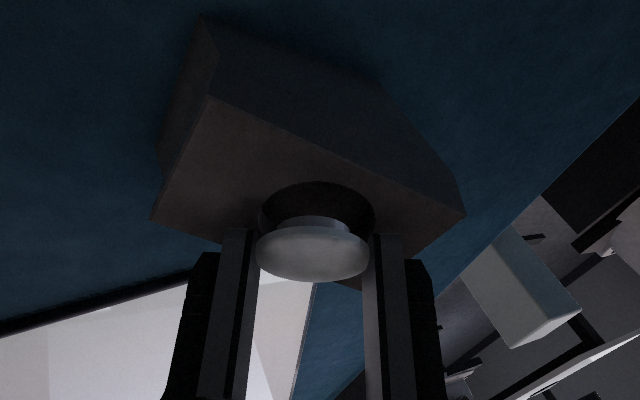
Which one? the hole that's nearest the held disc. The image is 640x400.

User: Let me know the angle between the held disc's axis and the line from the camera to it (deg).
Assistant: 64°

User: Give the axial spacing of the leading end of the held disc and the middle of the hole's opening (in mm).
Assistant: 2.9 mm

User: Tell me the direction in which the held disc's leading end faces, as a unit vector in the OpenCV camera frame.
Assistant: [0.03, -0.86, 0.50]

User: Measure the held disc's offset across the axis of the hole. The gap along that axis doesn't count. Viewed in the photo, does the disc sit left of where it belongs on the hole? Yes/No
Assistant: Yes

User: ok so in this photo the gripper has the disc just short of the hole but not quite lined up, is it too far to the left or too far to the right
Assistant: too far to the left

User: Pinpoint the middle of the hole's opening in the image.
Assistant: [316, 223]

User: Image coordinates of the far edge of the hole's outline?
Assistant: [316, 257]

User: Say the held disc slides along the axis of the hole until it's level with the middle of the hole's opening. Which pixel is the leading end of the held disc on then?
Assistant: [313, 224]

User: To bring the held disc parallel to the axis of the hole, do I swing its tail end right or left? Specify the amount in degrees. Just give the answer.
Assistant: right, 1°

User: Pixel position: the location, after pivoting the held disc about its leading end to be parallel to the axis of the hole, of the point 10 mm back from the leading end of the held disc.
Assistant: [312, 264]

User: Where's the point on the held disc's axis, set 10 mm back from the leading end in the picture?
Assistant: [311, 269]

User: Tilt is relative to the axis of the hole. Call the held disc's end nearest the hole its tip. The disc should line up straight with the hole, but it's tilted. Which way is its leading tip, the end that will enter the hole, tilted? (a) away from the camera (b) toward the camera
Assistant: b

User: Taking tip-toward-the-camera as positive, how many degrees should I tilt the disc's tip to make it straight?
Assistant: -13 degrees

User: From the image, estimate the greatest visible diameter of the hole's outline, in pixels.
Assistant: 117 px

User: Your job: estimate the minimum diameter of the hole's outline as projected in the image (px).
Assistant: 76 px

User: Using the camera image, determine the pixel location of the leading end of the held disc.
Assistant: [313, 232]

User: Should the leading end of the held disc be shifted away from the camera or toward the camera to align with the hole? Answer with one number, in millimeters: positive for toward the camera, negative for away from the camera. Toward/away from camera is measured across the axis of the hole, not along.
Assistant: +0.4

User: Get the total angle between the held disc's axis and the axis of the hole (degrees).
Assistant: 13°
